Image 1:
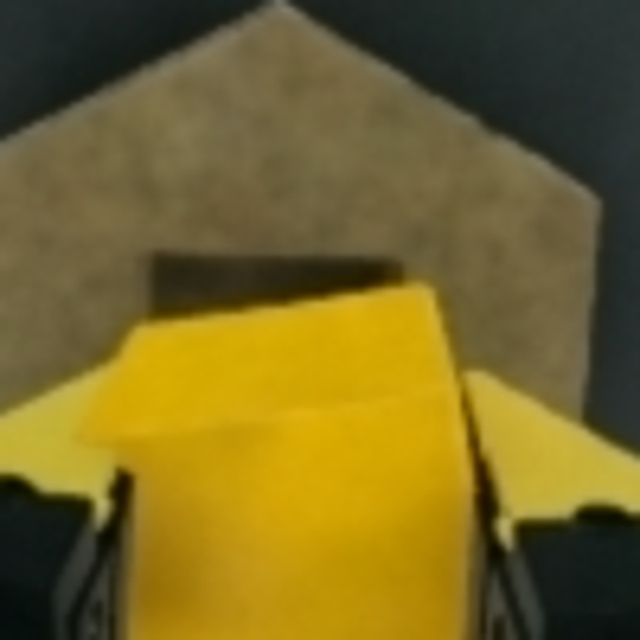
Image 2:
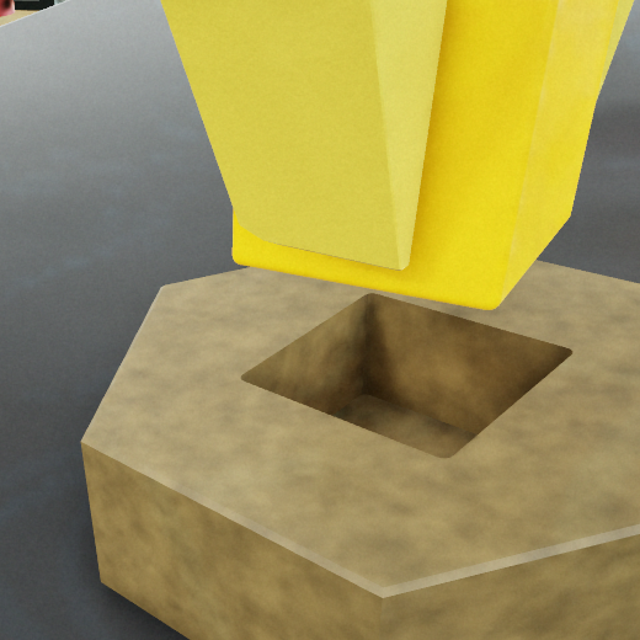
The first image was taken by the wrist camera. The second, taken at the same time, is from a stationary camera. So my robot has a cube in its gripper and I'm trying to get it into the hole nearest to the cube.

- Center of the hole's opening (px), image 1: [267, 380]
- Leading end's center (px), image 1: [305, 438]
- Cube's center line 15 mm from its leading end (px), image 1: [300, 502]
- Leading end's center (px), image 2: [402, 243]
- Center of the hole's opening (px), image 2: [403, 364]
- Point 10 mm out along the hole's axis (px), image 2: [409, 296]
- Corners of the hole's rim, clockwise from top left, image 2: [236, 378], [369, 291], [576, 350], [447, 461]
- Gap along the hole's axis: 0.019 m
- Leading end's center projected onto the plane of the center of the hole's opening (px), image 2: [390, 378]
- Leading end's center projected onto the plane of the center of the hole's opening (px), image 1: [299, 376]

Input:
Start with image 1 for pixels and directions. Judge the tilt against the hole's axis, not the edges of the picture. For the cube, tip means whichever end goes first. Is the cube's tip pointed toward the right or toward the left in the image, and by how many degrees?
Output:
Toward the right, 4°

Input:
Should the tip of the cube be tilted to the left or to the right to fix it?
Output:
The tip should be tilted to the left.

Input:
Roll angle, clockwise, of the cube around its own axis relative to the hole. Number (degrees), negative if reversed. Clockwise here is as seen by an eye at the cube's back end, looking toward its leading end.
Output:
-12

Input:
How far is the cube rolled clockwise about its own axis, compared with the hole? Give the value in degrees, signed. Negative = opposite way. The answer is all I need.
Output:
-12

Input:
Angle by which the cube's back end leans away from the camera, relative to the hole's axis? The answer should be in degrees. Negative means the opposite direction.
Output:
-1
